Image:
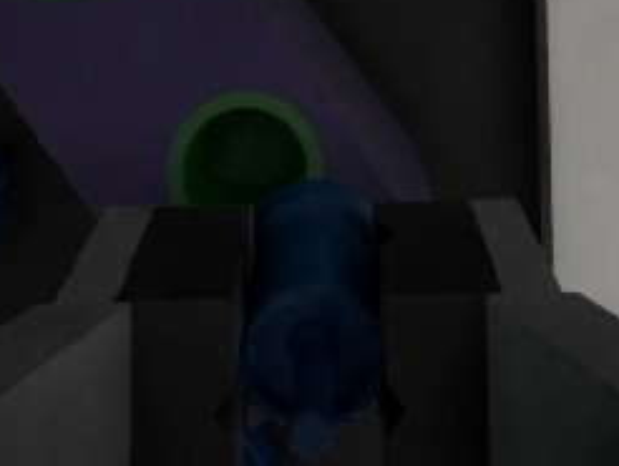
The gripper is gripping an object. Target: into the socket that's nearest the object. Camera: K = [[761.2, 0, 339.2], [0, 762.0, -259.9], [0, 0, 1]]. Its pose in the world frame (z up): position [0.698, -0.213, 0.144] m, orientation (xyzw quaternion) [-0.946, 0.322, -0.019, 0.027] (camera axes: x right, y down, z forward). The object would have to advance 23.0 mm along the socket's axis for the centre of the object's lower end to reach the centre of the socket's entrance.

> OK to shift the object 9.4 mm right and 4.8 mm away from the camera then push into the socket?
Not yet. That move goes the wrong way. Tilt the object's tail end 6 degrees towards the camera, pivoting on its leading end. Shift the object 9.4 mm left and 4.8 mm away from the camera. Then slide it straight in.
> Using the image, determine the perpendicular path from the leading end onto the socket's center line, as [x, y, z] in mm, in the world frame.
[-10.1, 3.2, 0.0]
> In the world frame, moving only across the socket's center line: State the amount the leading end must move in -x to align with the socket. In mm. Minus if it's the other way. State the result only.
10.1
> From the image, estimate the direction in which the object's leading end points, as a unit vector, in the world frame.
[0.06, 0.08, -1.00]
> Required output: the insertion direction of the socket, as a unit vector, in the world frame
[0.00, 0.00, -1.00]
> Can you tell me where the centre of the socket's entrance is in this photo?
[244, 171]
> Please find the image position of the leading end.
[314, 241]
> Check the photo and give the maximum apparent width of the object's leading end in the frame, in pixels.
136
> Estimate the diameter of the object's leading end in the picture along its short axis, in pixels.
131
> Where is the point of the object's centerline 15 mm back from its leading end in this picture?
[311, 358]
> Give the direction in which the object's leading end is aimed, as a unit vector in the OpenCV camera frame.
[-0.02, -0.03, 1.00]
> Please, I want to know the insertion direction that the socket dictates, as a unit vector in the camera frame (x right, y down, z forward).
[-0.02, 0.06, 1.00]
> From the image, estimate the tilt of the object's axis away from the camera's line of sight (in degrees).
35
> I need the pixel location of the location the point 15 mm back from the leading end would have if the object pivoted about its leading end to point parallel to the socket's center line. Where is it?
[311, 342]
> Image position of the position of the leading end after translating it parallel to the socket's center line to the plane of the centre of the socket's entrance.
[316, 143]
